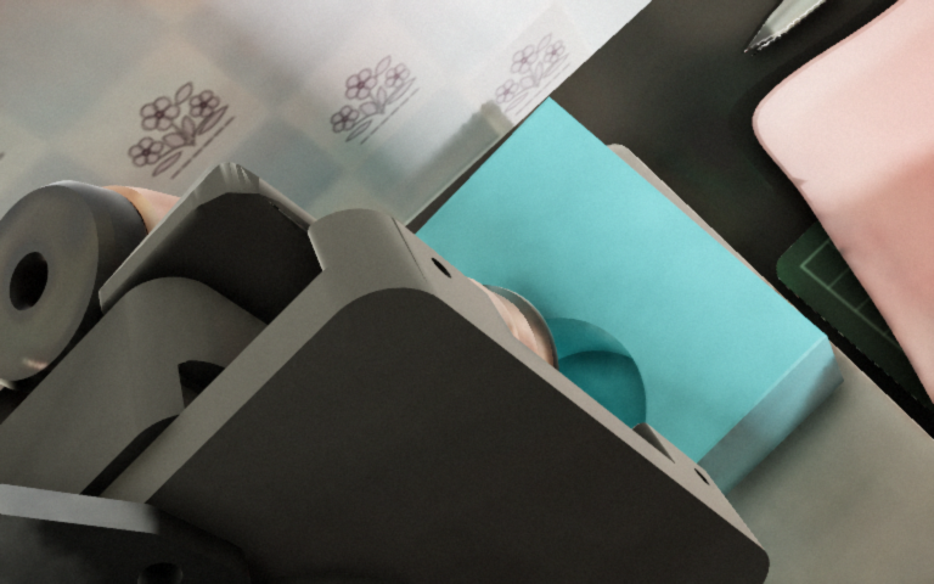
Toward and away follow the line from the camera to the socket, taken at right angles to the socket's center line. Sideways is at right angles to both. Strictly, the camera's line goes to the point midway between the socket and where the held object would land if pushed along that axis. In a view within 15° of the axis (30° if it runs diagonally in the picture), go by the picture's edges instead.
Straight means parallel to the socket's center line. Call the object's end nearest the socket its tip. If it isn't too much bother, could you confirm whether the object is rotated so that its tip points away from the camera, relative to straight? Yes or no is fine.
No

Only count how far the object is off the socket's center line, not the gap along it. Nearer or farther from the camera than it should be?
farther

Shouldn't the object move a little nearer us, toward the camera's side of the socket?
Yes

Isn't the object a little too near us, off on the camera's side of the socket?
No

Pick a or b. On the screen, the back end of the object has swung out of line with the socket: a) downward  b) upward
a
